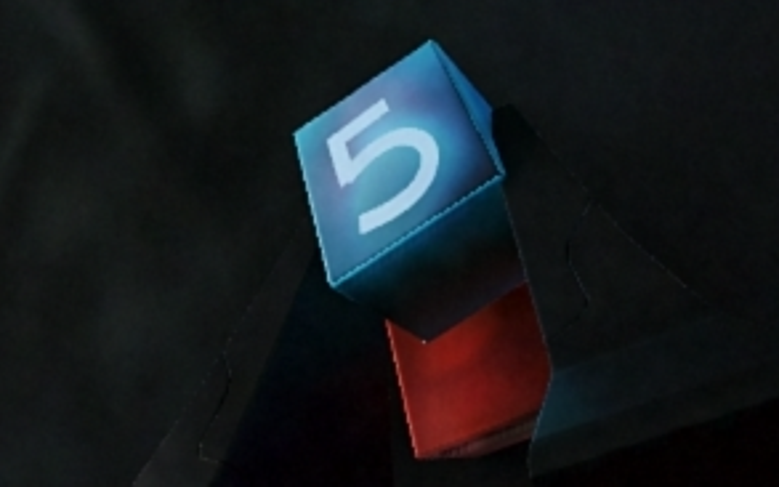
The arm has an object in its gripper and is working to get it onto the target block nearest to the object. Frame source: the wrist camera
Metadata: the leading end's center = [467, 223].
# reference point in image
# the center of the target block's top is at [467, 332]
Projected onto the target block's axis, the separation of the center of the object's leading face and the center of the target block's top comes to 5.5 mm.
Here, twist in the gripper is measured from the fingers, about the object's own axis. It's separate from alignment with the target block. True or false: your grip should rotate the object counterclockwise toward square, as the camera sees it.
False
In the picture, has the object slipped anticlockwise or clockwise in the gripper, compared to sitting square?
anticlockwise
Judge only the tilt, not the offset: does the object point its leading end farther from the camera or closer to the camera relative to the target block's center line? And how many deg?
Closer, 8°
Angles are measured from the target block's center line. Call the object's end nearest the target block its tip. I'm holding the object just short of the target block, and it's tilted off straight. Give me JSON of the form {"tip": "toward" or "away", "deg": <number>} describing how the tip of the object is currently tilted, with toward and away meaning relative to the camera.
{"tip": "toward", "deg": 8}
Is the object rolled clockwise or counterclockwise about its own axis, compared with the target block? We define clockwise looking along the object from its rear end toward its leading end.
Counterclockwise
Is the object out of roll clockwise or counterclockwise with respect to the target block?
Counterclockwise
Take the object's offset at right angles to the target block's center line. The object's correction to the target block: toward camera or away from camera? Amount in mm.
Toward camera, 5 mm.
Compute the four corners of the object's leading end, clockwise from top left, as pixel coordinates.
[378, 200], [501, 119], [576, 251], [427, 346]
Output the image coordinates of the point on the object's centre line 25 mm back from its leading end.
[400, 164]
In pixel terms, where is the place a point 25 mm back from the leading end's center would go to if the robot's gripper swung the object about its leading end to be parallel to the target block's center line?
[411, 185]
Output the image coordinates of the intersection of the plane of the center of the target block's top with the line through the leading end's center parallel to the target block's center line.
[477, 230]
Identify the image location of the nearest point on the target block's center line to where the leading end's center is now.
[456, 328]
